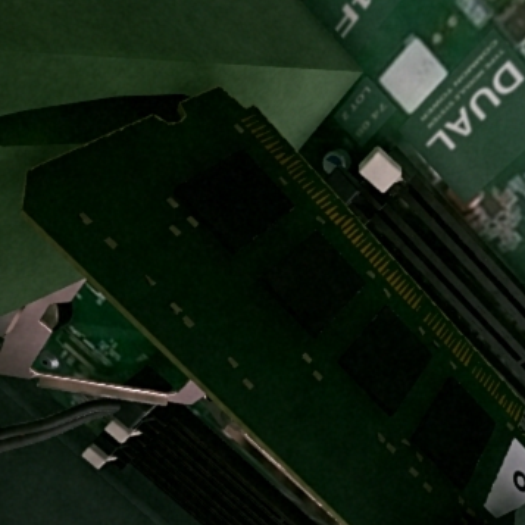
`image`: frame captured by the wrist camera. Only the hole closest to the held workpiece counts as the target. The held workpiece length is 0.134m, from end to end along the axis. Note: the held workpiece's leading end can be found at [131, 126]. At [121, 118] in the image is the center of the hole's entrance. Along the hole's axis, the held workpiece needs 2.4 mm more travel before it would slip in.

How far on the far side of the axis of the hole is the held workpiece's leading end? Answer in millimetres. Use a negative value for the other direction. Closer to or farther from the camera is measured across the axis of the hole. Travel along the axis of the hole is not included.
-2.5
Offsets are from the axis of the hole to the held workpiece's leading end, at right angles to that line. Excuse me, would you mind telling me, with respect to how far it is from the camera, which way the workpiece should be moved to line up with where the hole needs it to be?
Farther from the camera
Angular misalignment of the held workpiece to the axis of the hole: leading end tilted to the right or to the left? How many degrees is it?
1.2° right
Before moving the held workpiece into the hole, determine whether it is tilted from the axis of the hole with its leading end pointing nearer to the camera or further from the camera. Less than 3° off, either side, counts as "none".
none
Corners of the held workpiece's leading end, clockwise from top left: [10, 176], [220, 83], [217, 90], [10, 183]
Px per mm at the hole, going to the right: 8.8
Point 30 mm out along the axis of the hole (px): [308, 305]
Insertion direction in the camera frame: [-0.69, -0.71, -0.14]
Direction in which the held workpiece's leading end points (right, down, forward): [-0.67, -0.72, -0.16]
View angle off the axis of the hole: 65.3°
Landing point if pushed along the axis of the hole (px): [114, 109]
